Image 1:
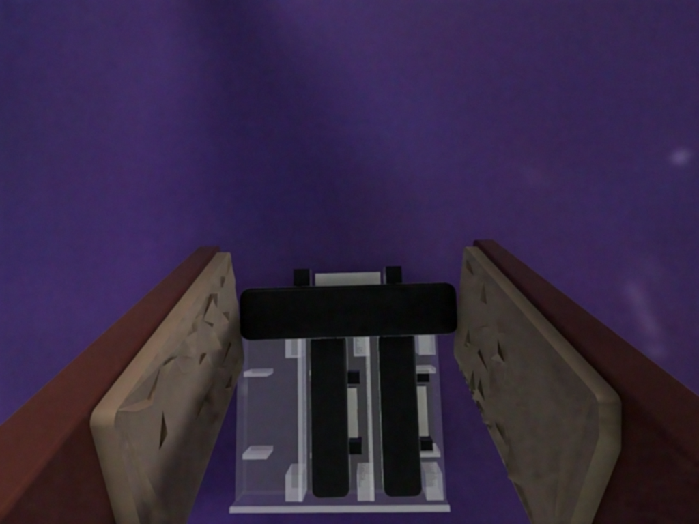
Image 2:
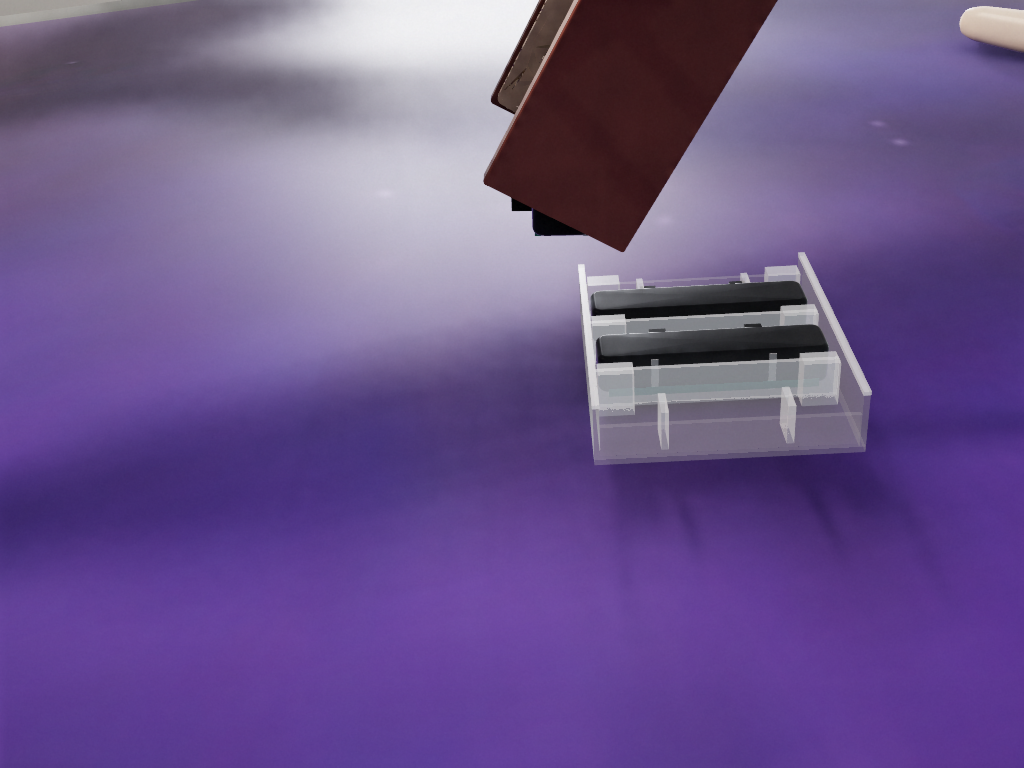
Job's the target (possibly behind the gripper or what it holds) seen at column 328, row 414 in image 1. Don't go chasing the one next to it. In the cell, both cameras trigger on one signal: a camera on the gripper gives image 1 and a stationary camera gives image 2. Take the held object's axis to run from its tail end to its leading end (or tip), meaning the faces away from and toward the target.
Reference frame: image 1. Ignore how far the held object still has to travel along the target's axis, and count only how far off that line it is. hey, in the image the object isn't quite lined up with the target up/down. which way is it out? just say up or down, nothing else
up
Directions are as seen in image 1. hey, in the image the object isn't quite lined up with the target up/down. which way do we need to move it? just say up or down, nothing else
down
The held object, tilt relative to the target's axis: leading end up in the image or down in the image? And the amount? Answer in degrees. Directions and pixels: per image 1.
Up, 2.4°
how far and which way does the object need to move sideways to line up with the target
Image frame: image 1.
6.0 mm left
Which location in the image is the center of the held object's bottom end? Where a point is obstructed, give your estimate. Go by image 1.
(348, 302)
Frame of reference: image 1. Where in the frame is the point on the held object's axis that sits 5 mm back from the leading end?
(348, 302)
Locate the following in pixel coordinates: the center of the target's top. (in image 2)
(710, 340)
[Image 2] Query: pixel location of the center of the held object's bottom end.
(550, 198)
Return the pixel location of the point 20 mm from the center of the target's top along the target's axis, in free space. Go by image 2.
(713, 233)
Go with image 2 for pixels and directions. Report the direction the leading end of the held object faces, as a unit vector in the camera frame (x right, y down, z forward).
[0.02, 0.89, 0.46]
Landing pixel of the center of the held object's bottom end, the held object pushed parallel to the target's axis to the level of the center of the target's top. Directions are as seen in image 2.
(557, 330)
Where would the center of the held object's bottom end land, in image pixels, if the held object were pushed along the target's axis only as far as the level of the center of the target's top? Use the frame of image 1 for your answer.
(352, 307)
